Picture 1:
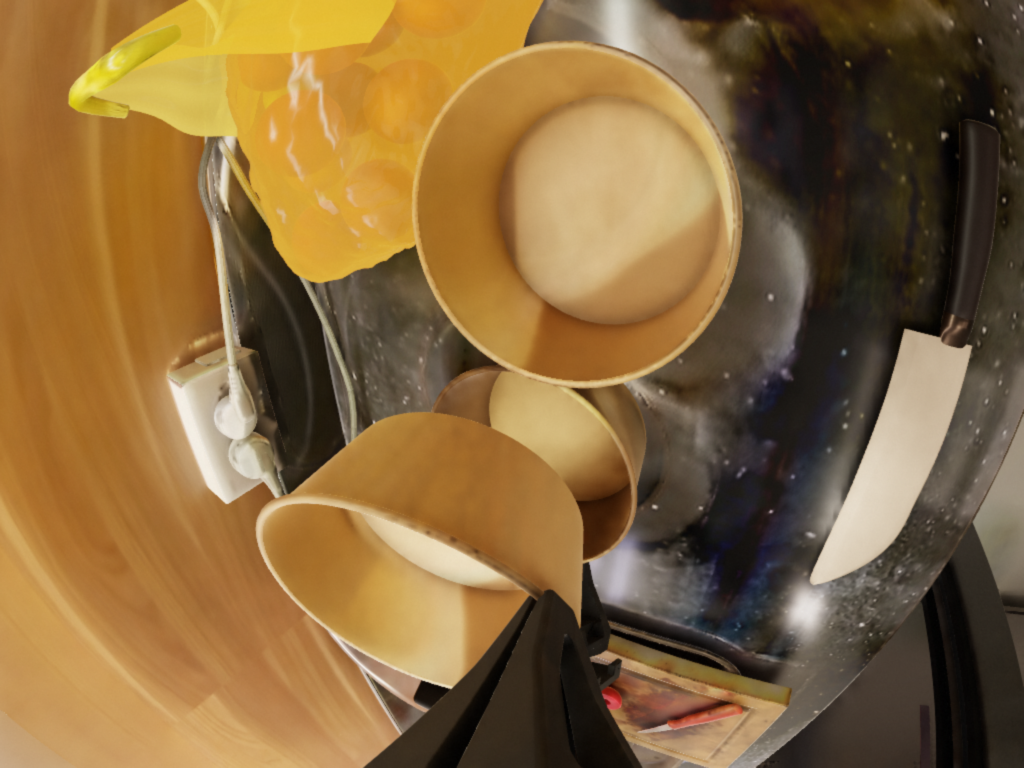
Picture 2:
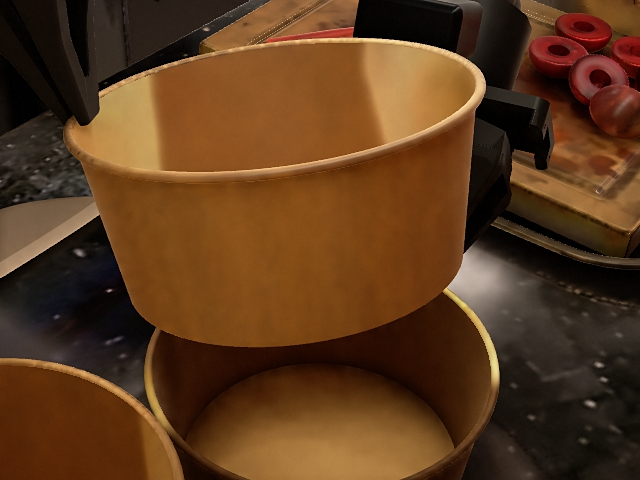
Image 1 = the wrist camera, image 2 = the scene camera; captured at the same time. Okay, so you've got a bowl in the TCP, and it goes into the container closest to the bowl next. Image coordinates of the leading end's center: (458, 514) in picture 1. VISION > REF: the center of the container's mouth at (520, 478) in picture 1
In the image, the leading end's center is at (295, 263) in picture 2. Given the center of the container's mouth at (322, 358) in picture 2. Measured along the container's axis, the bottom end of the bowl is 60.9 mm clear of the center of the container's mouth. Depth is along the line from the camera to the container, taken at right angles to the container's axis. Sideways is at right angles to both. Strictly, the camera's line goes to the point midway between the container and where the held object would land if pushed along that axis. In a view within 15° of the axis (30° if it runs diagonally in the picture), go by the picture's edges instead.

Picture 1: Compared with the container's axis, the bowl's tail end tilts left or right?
Right
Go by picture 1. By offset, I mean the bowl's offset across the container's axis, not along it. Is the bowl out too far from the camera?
No
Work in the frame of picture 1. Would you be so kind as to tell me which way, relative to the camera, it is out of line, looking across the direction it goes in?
Toward the camera
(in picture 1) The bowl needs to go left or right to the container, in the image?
Right
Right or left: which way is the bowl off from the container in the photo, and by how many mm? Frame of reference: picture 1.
Left, 10.9 mm
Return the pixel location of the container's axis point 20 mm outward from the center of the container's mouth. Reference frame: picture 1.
(503, 497)
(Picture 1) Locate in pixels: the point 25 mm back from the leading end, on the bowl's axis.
(439, 554)
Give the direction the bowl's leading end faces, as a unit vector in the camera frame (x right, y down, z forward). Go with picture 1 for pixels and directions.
[0.26, -0.51, 0.82]
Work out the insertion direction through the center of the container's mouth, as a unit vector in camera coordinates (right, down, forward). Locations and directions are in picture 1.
[0.49, -0.38, 0.78]
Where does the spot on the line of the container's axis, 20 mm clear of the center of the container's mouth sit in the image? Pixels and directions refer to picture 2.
(323, 320)
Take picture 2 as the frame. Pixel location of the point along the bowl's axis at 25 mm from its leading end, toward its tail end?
(287, 199)
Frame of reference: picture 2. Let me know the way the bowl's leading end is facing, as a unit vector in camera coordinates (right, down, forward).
[0.11, 0.90, 0.41]
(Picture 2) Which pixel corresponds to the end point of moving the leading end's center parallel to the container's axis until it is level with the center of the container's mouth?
(294, 384)
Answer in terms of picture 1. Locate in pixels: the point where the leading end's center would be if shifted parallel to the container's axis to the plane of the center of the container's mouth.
(519, 452)
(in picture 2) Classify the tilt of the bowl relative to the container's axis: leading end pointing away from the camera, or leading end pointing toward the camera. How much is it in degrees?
Toward, 13°
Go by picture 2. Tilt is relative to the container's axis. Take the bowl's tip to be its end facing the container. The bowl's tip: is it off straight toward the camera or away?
Toward, by 13°.
